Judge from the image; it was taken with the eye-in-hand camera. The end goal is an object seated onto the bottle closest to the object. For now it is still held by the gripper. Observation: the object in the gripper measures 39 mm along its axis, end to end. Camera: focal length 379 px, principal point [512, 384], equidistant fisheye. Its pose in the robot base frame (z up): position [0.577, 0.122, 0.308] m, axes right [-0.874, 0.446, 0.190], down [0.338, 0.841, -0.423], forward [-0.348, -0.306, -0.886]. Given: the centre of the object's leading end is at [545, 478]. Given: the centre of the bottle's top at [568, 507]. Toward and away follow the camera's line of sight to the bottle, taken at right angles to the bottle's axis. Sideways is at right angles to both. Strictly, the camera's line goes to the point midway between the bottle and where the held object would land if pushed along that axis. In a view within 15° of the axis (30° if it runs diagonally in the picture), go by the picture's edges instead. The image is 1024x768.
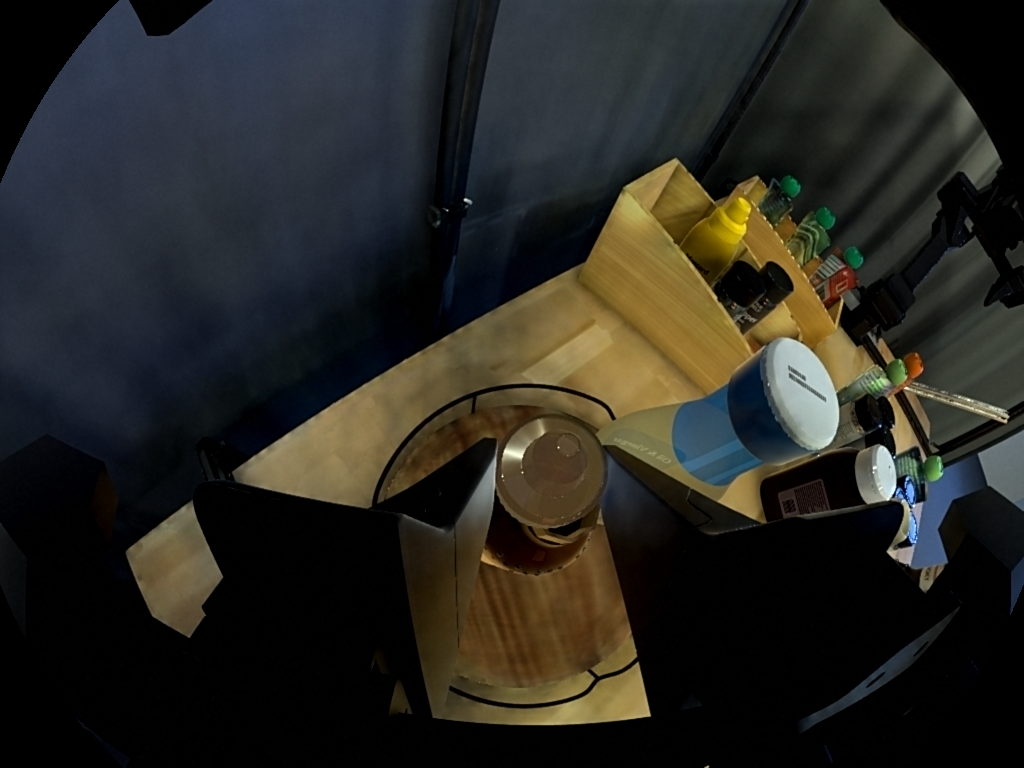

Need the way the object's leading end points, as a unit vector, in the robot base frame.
[-0.15, 0.05, -0.99]
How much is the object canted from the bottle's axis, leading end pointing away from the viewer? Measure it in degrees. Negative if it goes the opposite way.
+9
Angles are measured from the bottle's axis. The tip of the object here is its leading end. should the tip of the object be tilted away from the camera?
no
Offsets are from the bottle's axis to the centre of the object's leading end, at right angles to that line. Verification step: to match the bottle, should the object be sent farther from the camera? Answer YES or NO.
YES
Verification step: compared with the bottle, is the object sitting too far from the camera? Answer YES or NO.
NO
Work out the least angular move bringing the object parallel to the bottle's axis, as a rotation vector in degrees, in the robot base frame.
[-3, -9, 0]
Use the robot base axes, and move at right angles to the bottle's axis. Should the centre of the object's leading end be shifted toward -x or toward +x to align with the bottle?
-x
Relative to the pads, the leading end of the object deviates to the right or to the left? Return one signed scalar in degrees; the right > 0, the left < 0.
0
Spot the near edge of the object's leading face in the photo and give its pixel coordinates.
[499, 500]
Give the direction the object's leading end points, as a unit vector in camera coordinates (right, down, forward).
[-0.03, 0.41, 0.91]
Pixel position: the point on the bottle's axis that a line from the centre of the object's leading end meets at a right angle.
[587, 499]
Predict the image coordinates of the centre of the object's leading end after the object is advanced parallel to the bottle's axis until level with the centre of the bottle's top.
[531, 488]
